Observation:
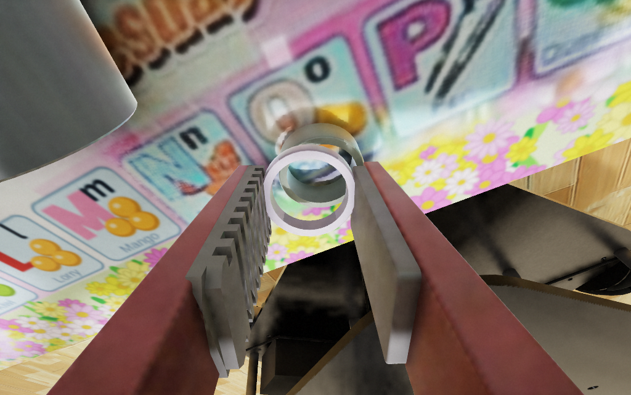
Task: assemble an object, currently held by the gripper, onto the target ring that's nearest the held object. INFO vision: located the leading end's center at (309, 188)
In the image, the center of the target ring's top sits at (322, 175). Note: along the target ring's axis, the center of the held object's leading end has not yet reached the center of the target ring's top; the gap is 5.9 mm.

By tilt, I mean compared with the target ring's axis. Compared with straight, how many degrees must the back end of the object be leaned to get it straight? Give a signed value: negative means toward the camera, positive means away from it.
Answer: +14.0°

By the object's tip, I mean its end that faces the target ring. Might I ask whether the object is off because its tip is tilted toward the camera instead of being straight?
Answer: No

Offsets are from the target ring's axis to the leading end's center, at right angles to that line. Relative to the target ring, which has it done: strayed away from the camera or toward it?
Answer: toward

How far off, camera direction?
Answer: 0.7 mm too close to the camera.

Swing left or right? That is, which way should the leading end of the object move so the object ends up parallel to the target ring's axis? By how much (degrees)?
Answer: left, 1.6°

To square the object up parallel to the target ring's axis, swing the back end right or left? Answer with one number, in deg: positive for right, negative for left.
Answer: 1.6
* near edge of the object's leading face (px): (302, 143)
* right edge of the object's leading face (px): (354, 182)
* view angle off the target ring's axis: 35.5°
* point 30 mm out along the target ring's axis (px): (337, 262)
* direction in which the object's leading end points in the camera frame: [-0.02, -0.43, 0.90]
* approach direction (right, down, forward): [-0.08, -0.63, 0.77]
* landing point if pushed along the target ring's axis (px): (307, 175)
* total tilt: 14.1°
